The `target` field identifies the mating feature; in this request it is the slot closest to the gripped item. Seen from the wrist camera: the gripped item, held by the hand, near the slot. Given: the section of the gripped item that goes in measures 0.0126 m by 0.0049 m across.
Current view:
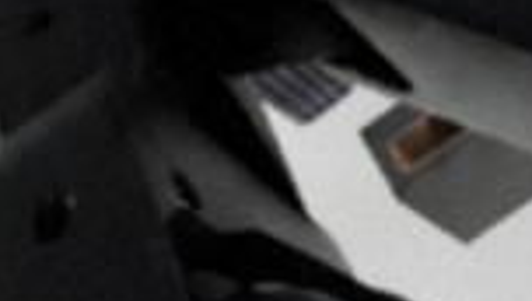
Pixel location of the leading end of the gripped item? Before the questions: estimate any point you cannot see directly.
(325, 98)

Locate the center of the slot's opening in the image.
(431, 133)

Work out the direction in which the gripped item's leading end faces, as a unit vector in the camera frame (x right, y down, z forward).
[0.53, 0.40, 0.75]

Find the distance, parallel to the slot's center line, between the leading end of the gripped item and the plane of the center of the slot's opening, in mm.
31.8 mm

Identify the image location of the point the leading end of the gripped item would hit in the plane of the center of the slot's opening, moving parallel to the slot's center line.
(404, 157)

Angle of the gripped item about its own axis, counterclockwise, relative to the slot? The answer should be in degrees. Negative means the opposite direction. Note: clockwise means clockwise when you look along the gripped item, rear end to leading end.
1

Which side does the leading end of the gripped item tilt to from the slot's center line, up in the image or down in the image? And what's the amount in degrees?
down, 1°

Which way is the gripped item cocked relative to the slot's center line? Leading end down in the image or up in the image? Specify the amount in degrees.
down, 1°

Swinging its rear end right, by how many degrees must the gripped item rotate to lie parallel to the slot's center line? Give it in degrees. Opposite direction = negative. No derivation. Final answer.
-1

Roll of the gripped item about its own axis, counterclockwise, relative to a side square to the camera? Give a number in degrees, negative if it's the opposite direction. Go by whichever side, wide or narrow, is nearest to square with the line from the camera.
-17

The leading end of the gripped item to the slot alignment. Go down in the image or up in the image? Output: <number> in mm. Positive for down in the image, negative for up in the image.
-3.5

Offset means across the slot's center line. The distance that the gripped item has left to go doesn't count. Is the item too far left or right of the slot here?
left

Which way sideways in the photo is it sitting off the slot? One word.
left
